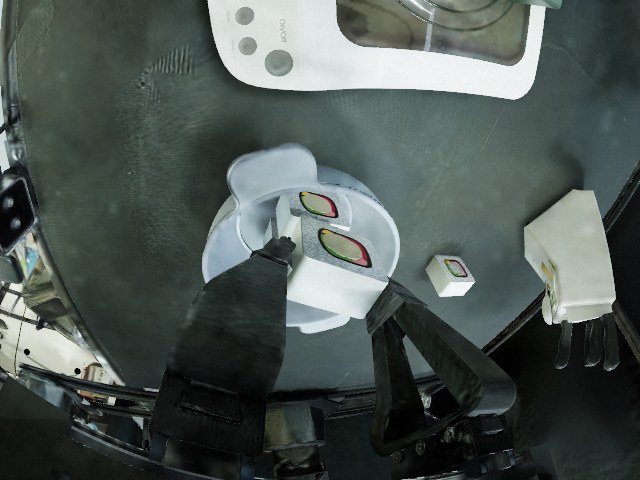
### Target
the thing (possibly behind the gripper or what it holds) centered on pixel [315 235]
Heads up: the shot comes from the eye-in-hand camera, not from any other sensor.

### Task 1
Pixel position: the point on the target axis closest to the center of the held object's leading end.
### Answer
(317, 244)
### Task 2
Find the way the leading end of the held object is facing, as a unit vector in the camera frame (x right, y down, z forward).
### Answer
[-0.09, -0.48, 0.87]
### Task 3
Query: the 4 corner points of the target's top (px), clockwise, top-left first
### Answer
(291, 215), (350, 227), (335, 253), (280, 244)
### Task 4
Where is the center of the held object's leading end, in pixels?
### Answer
(317, 244)
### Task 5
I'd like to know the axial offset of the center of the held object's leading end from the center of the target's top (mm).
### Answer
7 mm
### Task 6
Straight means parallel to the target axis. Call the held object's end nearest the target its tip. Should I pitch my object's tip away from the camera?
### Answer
No.
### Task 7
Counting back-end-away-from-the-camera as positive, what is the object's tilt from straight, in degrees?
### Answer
-15 degrees
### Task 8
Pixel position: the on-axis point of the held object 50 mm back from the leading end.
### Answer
(326, 304)
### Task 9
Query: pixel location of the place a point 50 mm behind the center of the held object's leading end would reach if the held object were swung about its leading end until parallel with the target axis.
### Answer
(337, 321)
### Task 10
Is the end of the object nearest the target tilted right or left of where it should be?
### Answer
right
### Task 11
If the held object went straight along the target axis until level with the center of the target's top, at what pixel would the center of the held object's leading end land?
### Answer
(315, 236)
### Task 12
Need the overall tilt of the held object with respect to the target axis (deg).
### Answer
15°
